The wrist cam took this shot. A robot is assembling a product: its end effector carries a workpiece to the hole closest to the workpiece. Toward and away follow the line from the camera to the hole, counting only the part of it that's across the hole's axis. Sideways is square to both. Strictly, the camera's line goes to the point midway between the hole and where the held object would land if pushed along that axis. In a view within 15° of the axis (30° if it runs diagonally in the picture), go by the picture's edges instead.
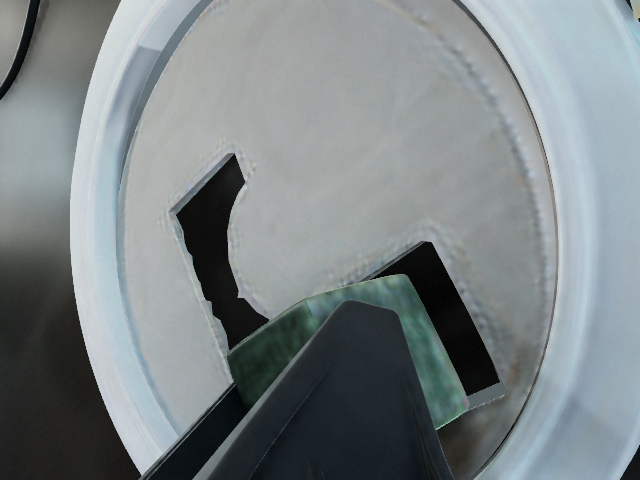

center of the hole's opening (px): (400, 347)
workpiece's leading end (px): (391, 360)
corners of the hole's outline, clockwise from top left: (312, 310), (428, 235), (512, 393), (374, 449)
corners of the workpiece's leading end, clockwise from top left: (323, 323), (408, 269), (476, 407), (375, 443)
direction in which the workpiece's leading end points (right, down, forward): [0.71, -0.11, 0.70]
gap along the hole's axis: 2 mm
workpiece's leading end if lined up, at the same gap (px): (395, 349)
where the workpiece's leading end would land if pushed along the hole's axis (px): (396, 358)

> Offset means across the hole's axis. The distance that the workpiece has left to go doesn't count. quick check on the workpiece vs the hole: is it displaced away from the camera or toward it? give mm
away from the camera, 2 mm

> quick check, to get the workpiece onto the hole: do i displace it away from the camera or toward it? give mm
toward the camera, 2 mm

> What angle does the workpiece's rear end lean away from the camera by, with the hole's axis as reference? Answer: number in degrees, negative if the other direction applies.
7

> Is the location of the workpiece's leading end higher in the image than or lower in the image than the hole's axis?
lower

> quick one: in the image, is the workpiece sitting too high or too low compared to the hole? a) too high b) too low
b

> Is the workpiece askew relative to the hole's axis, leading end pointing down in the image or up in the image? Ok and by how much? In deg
up, 1°

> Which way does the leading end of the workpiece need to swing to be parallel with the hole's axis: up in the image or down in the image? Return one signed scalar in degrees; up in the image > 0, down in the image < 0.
-1
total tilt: 7°
